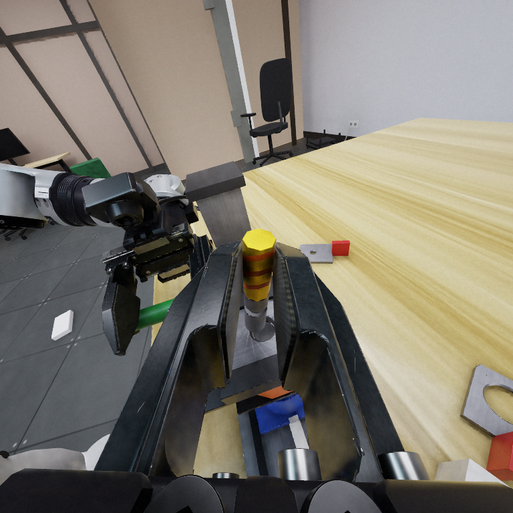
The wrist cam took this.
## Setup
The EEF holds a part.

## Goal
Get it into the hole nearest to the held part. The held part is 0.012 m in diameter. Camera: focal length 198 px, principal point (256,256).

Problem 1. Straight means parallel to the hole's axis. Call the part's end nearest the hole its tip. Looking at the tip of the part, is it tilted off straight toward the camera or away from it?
Away
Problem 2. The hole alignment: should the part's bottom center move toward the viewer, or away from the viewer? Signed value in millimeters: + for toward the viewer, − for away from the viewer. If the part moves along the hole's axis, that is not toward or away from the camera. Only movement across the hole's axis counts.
-0.8
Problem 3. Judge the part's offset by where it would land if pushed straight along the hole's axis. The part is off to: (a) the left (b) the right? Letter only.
a
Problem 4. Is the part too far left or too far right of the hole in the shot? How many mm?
Left, 3.5 mm
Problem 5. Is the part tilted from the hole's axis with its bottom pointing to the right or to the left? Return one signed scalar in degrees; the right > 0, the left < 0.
-11
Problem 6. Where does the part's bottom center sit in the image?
(254,324)
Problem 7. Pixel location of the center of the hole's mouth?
(262,328)
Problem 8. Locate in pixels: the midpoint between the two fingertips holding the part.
(258,246)
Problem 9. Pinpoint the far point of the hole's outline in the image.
(258,317)
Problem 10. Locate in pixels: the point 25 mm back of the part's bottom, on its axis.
(256,301)
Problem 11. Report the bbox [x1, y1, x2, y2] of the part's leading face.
[245, 316, 264, 333]
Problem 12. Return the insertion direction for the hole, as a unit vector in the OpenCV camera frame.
[0.20, 0.74, 0.65]
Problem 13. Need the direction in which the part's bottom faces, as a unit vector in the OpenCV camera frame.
[-0.03, 0.71, 0.71]
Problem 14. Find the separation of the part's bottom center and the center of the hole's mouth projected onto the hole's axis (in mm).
8.2
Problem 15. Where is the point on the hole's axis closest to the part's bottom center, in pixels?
(259,321)
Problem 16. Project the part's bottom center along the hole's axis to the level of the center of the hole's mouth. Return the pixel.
(257,331)
